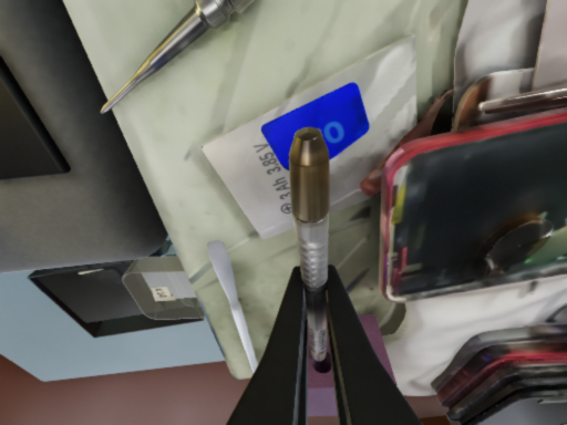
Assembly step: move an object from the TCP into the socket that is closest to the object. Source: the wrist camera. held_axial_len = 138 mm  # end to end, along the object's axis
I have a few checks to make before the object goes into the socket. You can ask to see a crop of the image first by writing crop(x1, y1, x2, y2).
crop(260, 300, 380, 420)
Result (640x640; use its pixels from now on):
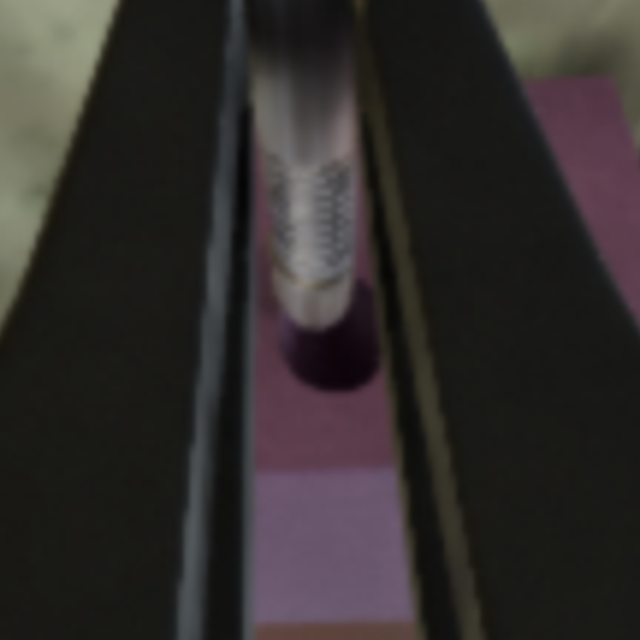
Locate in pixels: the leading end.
[314, 298]
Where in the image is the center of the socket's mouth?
[333, 329]
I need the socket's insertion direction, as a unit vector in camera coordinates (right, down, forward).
[0.13, 0.80, 0.58]
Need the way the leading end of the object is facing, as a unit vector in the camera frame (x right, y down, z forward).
[0.12, 0.67, 0.73]
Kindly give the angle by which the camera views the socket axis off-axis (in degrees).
23
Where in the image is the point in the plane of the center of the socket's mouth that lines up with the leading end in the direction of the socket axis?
[315, 311]
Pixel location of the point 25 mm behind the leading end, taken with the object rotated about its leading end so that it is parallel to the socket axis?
[301, 172]
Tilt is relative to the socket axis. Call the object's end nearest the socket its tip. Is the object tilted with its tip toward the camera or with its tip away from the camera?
It's tilted 11° with its tip away from the camera.
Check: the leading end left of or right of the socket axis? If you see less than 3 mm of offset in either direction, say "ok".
ok
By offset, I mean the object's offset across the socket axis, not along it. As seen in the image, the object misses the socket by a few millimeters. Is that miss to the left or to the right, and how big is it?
To the left, 1.6 mm
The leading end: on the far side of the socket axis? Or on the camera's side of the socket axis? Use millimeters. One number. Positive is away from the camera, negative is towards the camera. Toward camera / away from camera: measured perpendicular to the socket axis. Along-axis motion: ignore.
1.8
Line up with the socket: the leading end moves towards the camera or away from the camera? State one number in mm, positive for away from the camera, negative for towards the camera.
-1.8
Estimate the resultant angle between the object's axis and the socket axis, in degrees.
11
